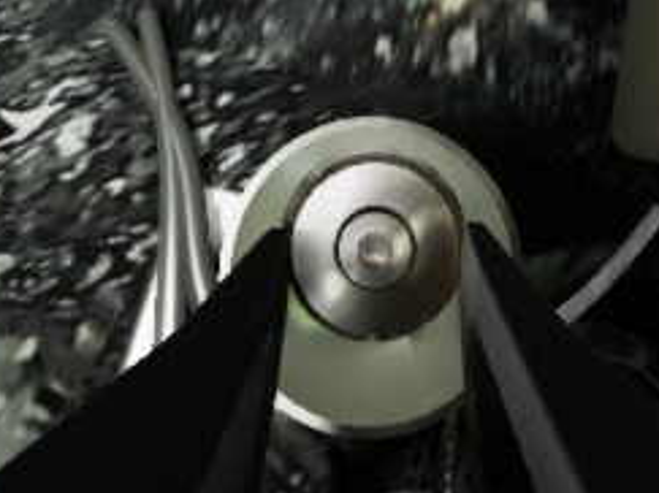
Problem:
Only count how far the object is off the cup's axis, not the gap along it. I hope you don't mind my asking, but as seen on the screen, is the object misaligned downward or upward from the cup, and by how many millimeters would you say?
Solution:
Upward, 7 mm
